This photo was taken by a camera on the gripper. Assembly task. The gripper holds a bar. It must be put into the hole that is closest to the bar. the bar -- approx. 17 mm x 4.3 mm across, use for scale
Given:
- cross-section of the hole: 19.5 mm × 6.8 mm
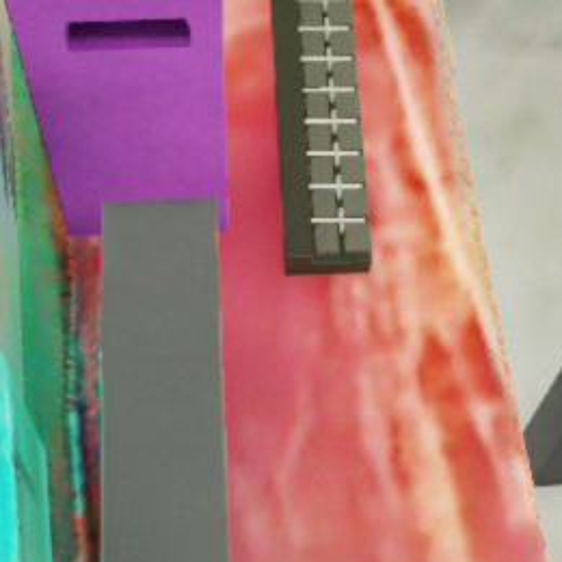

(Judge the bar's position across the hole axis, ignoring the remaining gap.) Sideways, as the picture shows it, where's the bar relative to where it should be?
Too far right

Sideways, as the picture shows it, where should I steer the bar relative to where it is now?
Further left

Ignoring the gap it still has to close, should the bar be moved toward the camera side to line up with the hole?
Yes

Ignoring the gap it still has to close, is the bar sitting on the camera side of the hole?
No

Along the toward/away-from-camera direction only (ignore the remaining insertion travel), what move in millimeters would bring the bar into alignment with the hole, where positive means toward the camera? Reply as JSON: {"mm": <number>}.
{"mm": 1}
